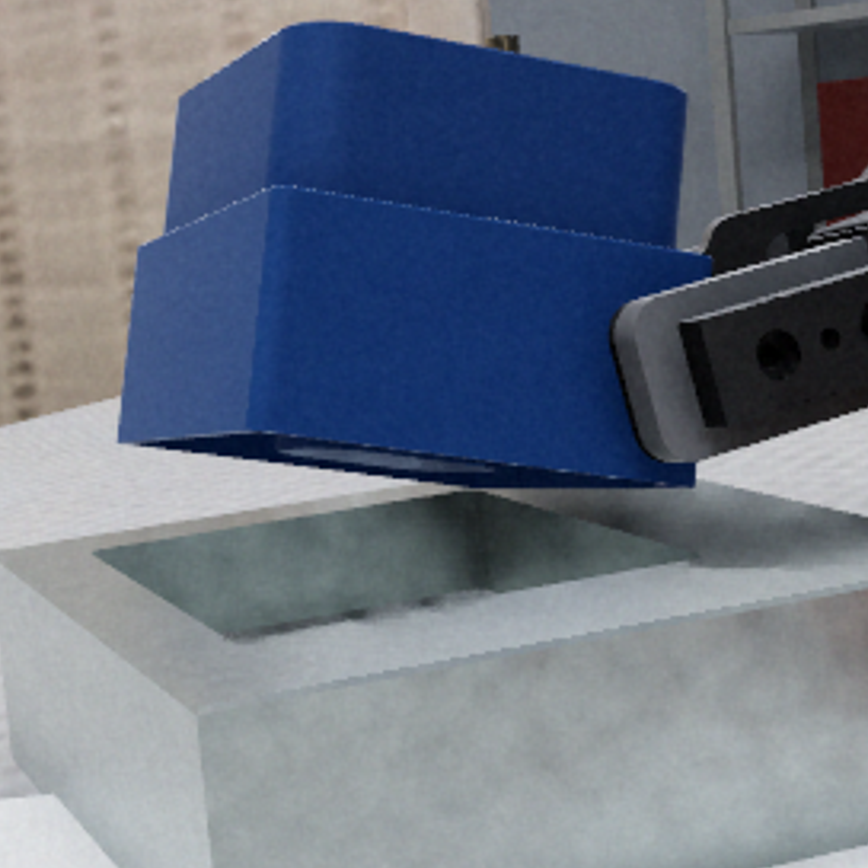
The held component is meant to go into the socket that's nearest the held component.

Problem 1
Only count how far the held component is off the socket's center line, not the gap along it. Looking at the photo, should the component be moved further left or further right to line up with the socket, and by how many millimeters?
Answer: Further left, 3 mm
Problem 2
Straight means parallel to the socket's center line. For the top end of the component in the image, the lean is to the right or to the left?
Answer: right
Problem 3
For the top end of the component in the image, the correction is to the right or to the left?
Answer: left
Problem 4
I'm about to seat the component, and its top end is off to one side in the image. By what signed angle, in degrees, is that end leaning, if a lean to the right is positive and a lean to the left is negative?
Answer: 11°
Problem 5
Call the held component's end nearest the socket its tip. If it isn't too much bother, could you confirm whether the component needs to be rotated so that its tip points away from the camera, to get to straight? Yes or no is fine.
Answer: Yes
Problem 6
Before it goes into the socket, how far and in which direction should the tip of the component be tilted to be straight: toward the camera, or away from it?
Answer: 13° away from the camera
